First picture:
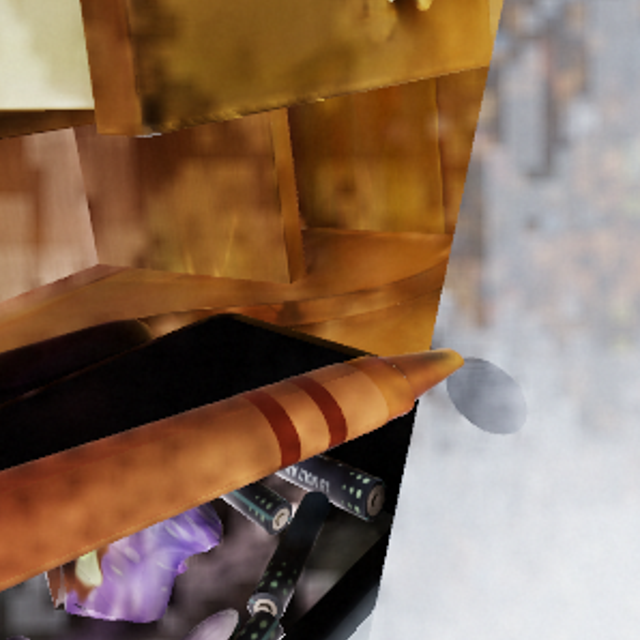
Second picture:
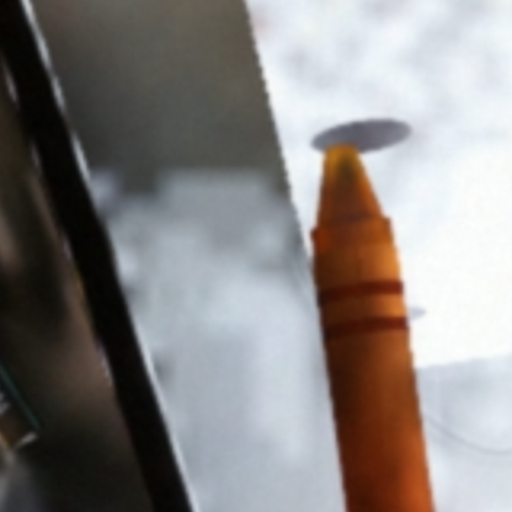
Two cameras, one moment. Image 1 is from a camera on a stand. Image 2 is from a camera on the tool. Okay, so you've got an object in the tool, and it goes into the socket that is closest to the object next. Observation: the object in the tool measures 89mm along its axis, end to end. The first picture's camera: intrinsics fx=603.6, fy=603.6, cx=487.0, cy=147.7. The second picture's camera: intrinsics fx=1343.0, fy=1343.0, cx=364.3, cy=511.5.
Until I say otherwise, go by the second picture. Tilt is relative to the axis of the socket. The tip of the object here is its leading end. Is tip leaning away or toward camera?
toward

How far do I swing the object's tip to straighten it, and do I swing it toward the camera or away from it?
14°, away from the camera

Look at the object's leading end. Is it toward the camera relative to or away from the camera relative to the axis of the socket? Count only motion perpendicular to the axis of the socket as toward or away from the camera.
Toward

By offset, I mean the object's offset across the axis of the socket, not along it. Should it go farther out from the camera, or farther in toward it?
Farther out from the camera, 3.8 mm.
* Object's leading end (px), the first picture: (454, 357)
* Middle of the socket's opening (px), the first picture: (484, 394)
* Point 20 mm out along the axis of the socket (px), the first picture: (354, 411)
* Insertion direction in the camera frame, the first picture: [0.66, 0.21, 0.72]
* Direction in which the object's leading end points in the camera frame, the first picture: [0.70, -0.02, 0.72]
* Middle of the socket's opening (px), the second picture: (361, 137)
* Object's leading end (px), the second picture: (339, 147)
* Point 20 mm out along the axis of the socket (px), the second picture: (380, 265)
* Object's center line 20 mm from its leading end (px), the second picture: (359, 291)
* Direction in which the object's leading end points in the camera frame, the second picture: [-0.14, -0.99, 0.07]
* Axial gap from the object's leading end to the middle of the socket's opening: 3.4 mm
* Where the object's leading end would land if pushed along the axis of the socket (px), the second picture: (336, 125)
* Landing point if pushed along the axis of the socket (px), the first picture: (472, 356)

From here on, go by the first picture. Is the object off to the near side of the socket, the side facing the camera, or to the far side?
far

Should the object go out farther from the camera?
No

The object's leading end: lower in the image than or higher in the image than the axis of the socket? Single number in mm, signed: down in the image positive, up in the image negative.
-4.7
